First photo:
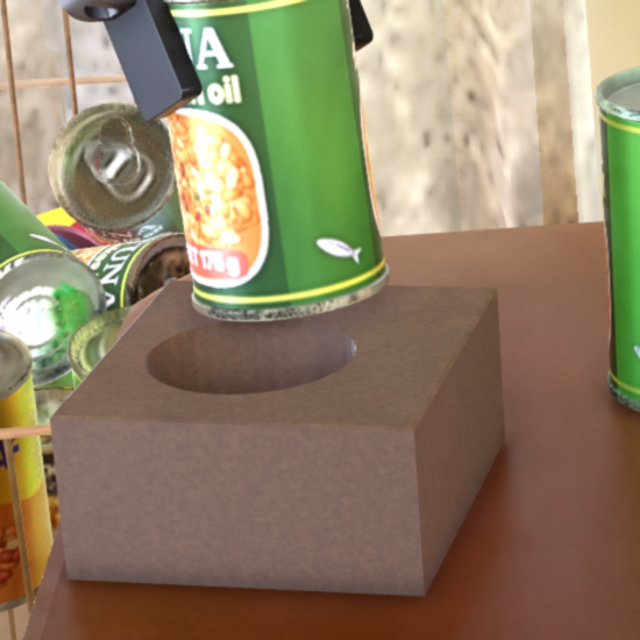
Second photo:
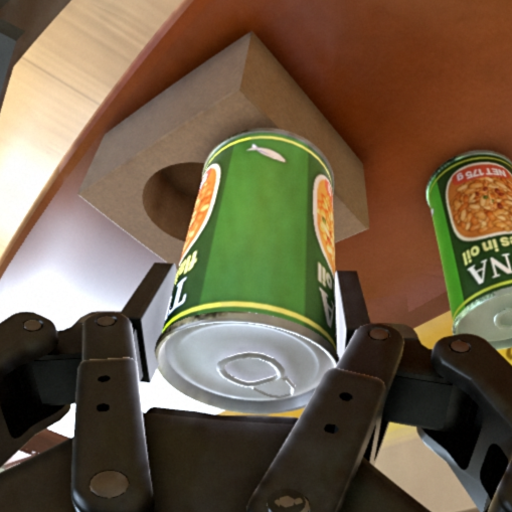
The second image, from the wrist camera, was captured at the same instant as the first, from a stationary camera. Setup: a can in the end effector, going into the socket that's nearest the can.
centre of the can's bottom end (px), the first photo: [291, 291]
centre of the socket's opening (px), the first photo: [250, 354]
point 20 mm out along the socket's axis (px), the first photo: [244, 282]
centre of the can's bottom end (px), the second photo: [268, 182]
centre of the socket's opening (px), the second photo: [201, 207]
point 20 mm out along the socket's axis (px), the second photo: [194, 242]
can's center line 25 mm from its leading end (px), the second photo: [263, 224]
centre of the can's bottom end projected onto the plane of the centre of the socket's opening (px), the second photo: [268, 176]
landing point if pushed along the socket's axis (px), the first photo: [292, 305]
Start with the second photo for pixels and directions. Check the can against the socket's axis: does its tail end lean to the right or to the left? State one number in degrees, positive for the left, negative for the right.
2
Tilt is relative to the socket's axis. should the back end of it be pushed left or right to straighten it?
right
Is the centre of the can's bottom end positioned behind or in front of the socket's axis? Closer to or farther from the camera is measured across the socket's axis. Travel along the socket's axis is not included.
in front
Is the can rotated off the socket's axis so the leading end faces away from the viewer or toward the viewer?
away
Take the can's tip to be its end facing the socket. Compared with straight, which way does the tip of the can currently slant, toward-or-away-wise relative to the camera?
Away from the camera
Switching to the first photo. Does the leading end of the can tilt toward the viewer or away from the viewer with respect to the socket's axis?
toward
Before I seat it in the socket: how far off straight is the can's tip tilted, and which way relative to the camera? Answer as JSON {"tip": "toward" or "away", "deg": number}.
{"tip": "toward", "deg": 4}
